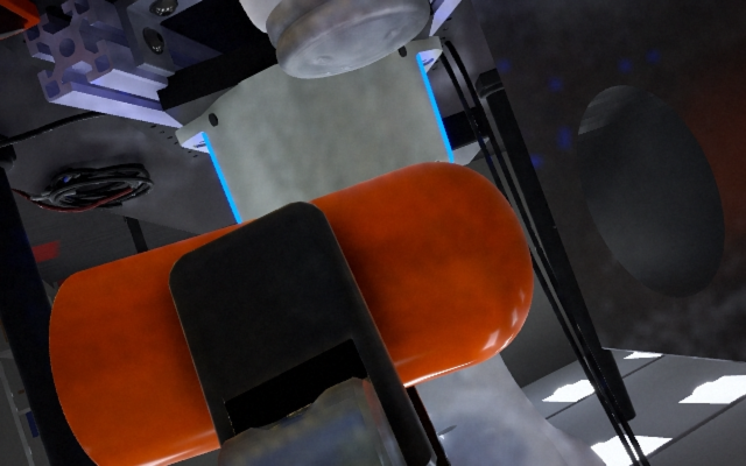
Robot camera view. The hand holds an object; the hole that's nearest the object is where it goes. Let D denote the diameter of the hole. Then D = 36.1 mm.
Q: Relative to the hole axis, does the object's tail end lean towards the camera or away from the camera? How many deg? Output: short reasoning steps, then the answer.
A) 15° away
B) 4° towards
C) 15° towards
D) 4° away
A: If it were straight, the object would be seen about 68° from end-on
It's seen about 83° from end-on
Its tail end leans 83 - 68 = 15° away from the camera, so its leading end points towards the camera
Answer: A
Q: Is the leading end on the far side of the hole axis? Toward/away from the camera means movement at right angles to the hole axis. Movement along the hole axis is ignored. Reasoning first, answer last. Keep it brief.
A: Leading end at [523, 235], hole at [641, 193]
Gap along the axis ≈ 22.6 mm
Pushed straight in, it lands at [650, 188]
Its miss has a component of 10.7 px towards the camera
Scale that way ≈ 3.57 px/mm
Offset = 10.7 / 3.57 = 3.0 mm
Answer: no
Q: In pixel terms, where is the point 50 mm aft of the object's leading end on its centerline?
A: [216, 340]
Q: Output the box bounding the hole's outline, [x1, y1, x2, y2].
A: [577, 85, 724, 297]
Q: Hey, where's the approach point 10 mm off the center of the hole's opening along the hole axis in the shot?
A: [587, 213]
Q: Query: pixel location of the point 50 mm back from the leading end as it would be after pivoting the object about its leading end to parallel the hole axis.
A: [200, 354]
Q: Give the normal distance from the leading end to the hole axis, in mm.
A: 3.0 mm
